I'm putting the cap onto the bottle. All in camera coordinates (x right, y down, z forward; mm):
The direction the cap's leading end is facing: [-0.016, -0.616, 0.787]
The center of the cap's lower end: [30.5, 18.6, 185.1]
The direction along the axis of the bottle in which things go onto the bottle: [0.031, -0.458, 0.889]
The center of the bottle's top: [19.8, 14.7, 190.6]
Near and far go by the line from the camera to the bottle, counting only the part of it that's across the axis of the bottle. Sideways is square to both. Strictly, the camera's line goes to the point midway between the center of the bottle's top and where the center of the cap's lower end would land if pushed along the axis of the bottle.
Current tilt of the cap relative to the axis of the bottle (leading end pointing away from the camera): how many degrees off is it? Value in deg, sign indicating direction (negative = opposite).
-11
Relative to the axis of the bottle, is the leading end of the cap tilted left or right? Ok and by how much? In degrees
1 degree left
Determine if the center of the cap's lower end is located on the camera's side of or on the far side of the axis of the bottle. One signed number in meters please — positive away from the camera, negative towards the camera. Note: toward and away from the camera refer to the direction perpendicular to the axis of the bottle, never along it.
0.0031
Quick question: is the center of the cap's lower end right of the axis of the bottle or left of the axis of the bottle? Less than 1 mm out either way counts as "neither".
Right
